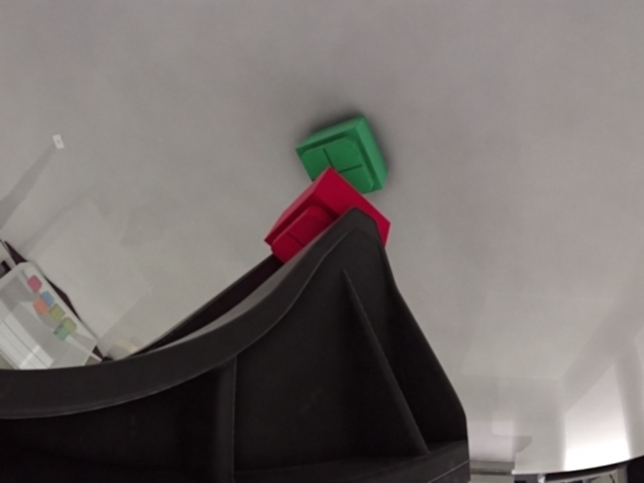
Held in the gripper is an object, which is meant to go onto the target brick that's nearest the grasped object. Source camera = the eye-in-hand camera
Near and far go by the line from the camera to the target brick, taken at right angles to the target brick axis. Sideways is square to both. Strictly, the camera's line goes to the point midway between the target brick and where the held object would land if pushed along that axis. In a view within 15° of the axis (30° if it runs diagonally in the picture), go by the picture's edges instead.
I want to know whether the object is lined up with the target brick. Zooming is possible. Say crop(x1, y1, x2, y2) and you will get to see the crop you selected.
crop(240, 110, 430, 300)
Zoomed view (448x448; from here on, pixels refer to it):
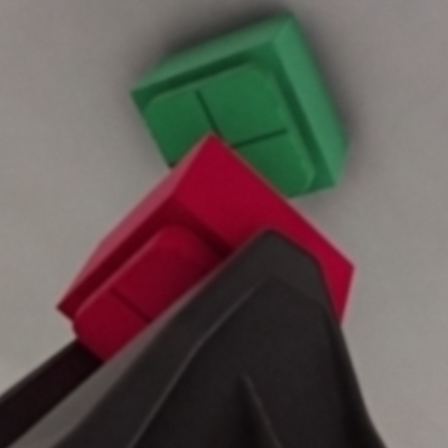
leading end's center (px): [222, 253]
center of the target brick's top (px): [225, 149]
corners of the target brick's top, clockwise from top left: [135, 109], [259, 65], [315, 191], [195, 222]
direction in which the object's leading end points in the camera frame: [0.29, -0.61, 0.74]
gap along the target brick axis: 24.3 mm
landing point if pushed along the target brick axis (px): [256, 183]
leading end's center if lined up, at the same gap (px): [186, 215]
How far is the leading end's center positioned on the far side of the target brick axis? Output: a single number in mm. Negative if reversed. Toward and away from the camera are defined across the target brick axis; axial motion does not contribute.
3.4
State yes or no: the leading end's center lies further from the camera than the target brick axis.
yes
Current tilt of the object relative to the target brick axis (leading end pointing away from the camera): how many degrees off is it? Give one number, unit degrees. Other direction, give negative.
0
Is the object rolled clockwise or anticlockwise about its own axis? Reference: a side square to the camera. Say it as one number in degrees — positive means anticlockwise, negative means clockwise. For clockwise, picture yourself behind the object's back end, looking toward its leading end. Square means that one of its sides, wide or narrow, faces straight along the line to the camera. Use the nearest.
-20
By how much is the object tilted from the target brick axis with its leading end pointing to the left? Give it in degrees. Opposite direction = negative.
0
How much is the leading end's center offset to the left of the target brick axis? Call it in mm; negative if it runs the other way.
-8.3
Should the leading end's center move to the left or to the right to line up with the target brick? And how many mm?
left, 8.3 mm
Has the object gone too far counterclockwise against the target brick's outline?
Yes
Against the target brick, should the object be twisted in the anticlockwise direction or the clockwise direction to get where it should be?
clockwise
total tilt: 1°
